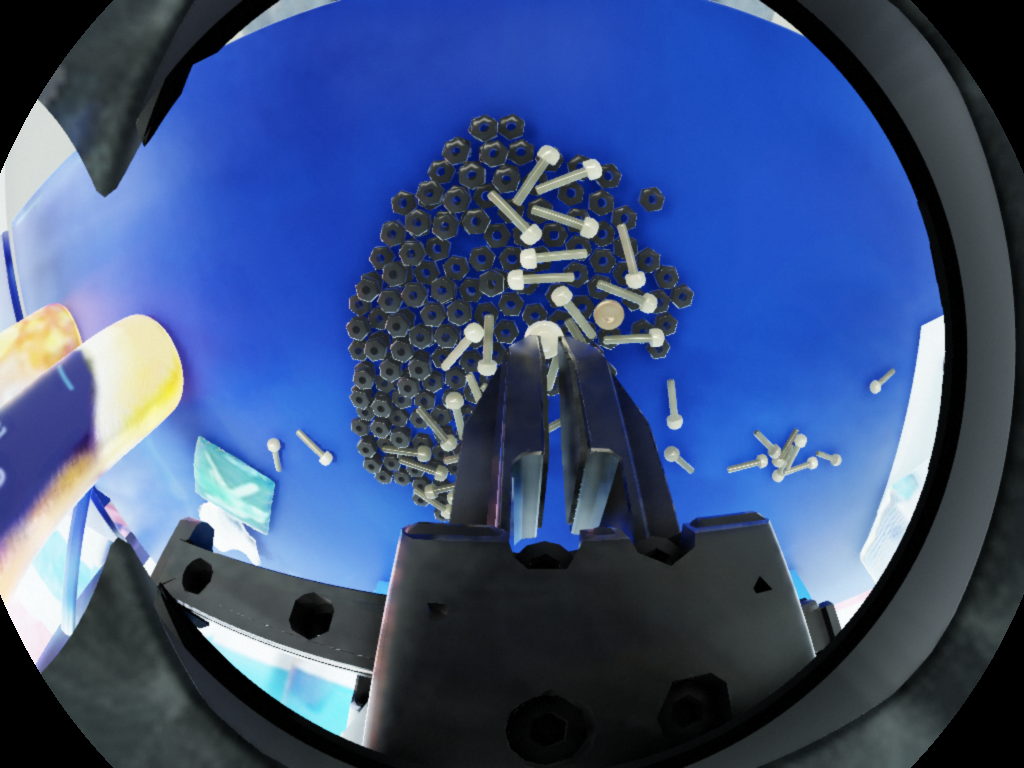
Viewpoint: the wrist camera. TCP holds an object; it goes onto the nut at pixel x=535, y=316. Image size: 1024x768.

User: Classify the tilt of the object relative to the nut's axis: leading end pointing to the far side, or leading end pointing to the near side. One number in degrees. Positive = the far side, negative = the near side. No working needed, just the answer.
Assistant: -3
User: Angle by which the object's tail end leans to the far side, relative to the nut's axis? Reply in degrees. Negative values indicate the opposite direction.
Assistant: 3
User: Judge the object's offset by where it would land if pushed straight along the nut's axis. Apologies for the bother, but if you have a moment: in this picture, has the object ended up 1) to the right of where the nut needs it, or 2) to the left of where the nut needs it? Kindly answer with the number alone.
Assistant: 1
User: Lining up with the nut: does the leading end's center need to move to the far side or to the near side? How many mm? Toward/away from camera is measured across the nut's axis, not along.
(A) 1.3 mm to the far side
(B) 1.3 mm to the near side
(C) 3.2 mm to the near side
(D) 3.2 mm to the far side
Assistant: C
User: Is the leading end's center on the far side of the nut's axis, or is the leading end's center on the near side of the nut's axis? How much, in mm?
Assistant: far side, 3.2 mm
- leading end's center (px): [543, 339]
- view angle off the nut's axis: 17°
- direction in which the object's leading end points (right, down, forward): [0.01, -0.50, 0.87]
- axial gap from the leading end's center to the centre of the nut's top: 12.7 mm
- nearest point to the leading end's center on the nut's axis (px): [536, 329]
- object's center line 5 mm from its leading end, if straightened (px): [544, 345]
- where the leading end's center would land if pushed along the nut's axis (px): [542, 325]
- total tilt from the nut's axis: 3°
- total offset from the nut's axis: 3.8 mm
